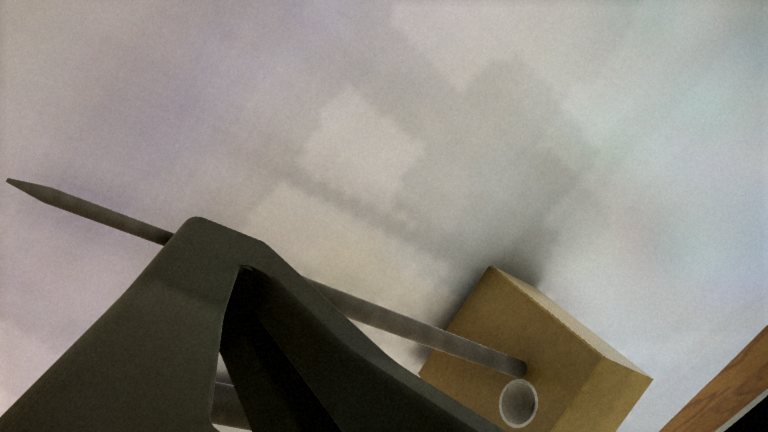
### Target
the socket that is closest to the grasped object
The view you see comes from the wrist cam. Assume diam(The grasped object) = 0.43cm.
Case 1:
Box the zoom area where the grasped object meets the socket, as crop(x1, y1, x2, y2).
crop(380, 232, 580, 432)
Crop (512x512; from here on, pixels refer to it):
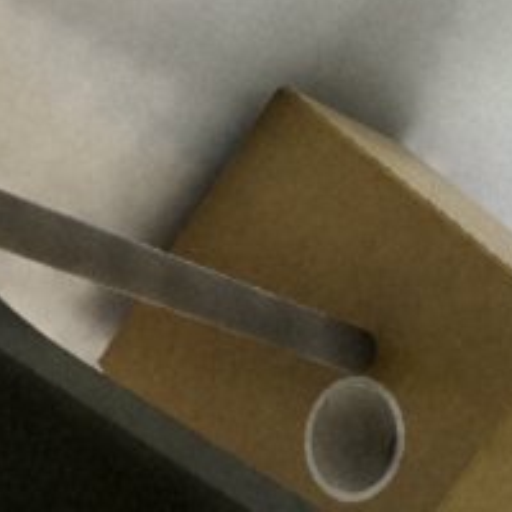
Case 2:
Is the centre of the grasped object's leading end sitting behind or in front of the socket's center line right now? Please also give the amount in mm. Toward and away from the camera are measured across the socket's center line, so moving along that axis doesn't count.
1.8 mm behind
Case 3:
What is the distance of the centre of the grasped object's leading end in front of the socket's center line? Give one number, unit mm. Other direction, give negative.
-1.8
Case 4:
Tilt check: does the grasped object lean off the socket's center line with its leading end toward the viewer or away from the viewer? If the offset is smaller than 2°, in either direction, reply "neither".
neither
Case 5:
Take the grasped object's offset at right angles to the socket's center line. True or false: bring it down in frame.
True
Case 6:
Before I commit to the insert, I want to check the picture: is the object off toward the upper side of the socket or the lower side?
It's off toward the upper side in the picture.
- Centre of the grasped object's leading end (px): (357, 351)
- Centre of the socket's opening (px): (353, 437)
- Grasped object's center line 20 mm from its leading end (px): (218, 300)
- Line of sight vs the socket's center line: 38°
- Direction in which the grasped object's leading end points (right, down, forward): [0.74, 0.38, 0.55]
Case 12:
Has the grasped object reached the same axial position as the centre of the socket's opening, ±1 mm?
Yes
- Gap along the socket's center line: 0.5 mm
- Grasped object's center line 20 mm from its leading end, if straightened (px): (216, 298)
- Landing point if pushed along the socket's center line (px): (360, 352)
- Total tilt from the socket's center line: 1°
